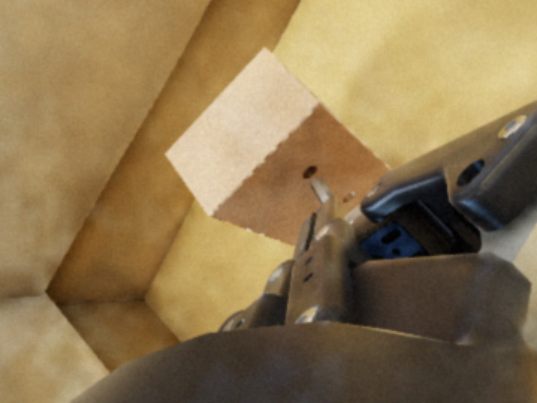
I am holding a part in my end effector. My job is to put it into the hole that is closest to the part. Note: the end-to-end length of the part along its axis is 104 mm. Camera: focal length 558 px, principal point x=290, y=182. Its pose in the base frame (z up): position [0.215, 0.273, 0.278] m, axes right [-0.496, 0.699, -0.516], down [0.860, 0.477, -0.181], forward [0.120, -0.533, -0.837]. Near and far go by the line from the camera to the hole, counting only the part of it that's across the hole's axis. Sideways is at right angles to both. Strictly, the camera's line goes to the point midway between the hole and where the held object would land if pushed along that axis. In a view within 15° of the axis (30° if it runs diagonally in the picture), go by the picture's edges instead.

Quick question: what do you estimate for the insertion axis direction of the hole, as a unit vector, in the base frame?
[-0.24, -0.97, 0.00]
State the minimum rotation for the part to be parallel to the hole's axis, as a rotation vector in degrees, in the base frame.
[-10, 2, 6]
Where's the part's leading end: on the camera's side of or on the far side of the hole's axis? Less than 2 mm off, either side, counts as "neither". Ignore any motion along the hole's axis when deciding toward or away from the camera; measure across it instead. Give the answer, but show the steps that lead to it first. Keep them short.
Leading end at x=316, y=181, hole at x=309, y=172
Gap along the axis ≈ 2.3 mm
Pushed straight in, it lands at x=312, y=177
Its miss has a component of 5.7 px away from the camera
Scale that way ≈ 1.28 px/mm
Offset = 5.7 / 1.28 = 4.5 mm
Answer: Far side
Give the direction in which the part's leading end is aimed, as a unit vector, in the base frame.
[-0.33, -0.93, -0.17]
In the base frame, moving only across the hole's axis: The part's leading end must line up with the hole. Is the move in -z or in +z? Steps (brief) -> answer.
Move right ≈ 0.5 mm, along [-0.94, 0.23, -0.24]
Move away from the camera ≈ -4.4 mm, along [0.23, -0.06, -0.97]
z: 0.5 × -0.24 + -4.4 × -0.97 = 4.1 mm
Answer: +z
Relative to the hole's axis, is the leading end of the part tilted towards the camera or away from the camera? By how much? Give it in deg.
Can't tell exactly from this view: somewhere between 10 degrees towards and 18 degrees away. A closer look or another angle would help.
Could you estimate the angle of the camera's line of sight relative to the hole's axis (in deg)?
61
